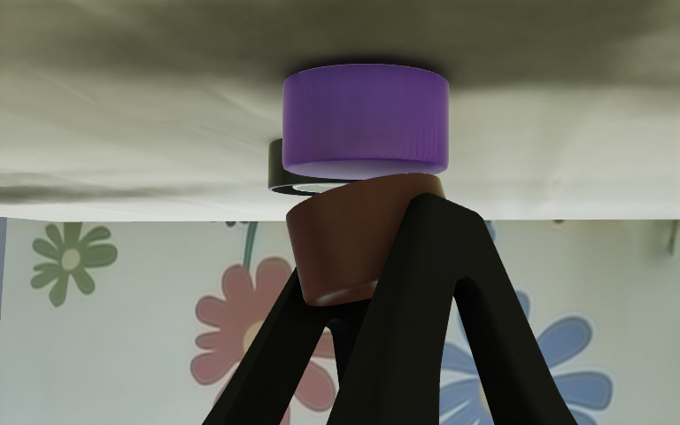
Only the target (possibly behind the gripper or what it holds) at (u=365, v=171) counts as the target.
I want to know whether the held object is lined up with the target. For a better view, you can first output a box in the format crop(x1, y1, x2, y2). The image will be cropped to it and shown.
crop(230, 80, 510, 360)
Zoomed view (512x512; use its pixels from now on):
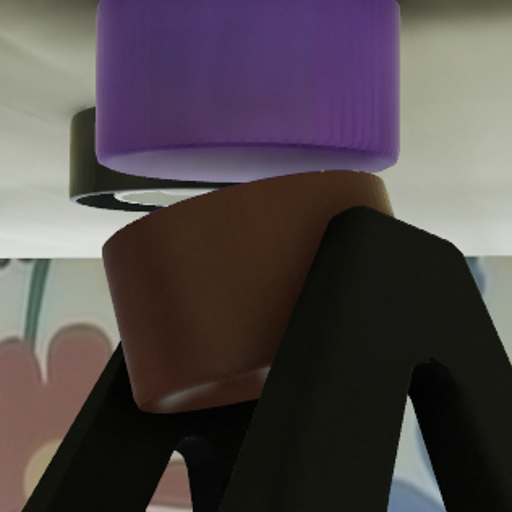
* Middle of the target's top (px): [246, 167]
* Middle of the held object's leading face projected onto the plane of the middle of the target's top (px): [243, 163]
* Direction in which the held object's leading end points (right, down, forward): [-0.23, -0.95, 0.21]
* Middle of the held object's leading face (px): [242, 219]
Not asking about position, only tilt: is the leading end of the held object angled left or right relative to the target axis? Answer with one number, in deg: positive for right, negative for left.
-14
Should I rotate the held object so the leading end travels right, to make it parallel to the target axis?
Yes
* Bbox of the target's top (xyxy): [98, 146, 398, 183]
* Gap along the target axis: 5.7 mm
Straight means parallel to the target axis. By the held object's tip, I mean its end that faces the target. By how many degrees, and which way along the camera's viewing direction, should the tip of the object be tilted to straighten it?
8° toward the camera
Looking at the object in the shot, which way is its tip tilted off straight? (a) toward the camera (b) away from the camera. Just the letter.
b
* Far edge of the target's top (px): [246, 183]
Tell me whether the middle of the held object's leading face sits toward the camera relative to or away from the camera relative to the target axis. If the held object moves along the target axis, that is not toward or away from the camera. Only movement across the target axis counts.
Toward
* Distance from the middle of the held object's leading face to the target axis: 2.9 mm
